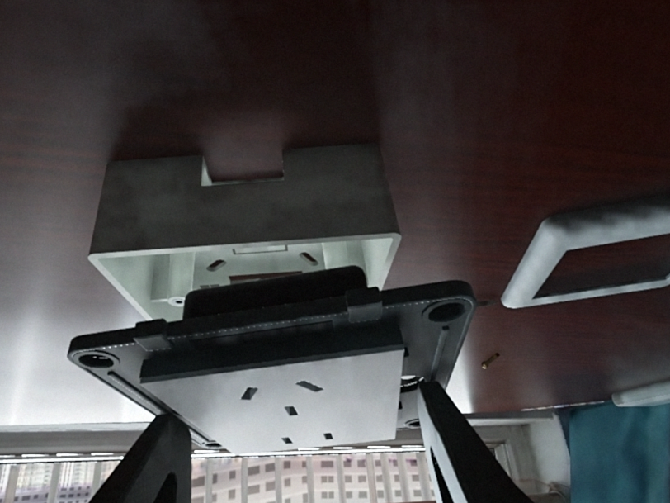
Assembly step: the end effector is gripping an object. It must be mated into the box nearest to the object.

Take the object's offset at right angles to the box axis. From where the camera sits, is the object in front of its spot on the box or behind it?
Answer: in front
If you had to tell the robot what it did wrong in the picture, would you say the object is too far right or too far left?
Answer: I'd say it's too far right.
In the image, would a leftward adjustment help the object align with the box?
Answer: Yes
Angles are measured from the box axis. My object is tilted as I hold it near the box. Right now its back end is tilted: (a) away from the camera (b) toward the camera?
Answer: b
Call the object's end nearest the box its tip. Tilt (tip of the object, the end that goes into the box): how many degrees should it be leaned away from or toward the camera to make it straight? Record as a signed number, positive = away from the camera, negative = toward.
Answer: -9°
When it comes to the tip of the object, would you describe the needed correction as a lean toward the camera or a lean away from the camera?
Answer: Toward
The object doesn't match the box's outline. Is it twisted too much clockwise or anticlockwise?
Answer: anticlockwise
